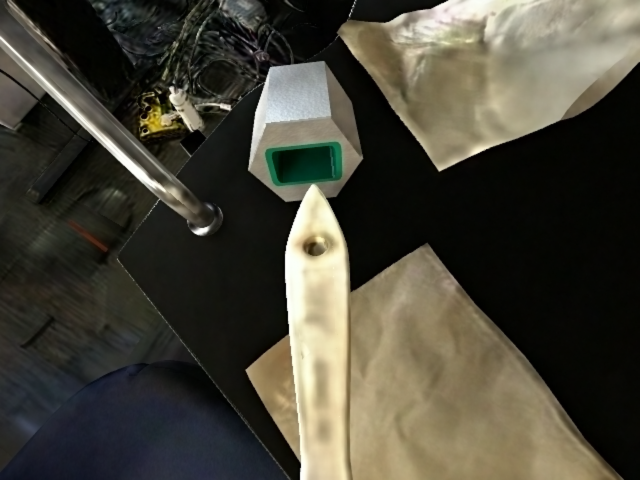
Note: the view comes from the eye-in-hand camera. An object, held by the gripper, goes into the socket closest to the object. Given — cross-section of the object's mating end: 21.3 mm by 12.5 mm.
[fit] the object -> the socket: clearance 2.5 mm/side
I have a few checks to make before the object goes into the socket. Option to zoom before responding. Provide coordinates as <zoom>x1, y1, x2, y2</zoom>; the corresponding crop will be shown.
<zoom>170, 10, 510, 350</zoom>
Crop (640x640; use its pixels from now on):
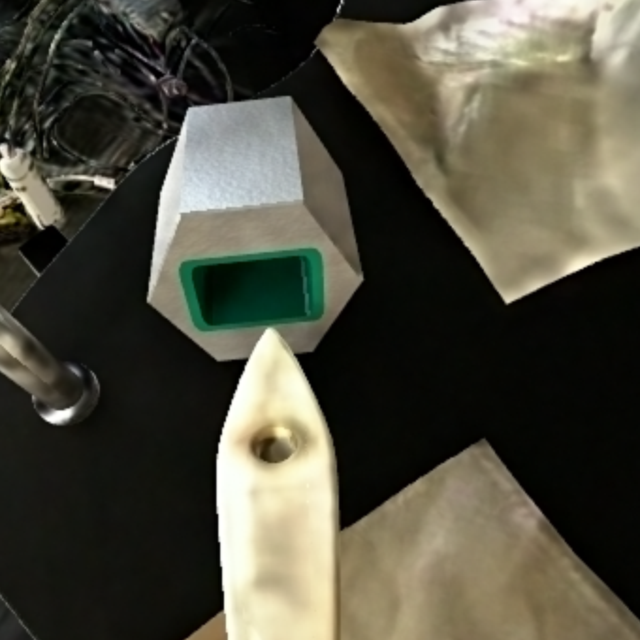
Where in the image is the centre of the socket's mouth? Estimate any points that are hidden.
(254, 292)
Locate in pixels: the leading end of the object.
(272, 345)
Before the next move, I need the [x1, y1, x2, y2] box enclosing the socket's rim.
[188, 254, 314, 326]
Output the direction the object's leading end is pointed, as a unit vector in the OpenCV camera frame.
[-0.05, -0.82, 0.57]
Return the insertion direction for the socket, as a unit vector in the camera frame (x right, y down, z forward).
[-0.05, -0.81, 0.59]
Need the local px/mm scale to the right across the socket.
4.4
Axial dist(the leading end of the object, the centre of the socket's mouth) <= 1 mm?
No
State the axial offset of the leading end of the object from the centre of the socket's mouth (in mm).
15
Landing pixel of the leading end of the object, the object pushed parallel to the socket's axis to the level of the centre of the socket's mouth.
(270, 299)
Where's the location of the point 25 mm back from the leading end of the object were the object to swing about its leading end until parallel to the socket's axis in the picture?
(278, 440)
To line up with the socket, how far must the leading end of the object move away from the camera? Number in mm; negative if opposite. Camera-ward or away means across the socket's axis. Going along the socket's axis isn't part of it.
-2
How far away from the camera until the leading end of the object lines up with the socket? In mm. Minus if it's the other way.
-2
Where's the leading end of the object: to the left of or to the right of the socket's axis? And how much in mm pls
3 mm right
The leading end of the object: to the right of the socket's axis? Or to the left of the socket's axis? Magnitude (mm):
3 mm right
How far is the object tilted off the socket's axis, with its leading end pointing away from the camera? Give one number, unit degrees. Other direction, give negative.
-1
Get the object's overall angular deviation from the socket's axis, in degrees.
1
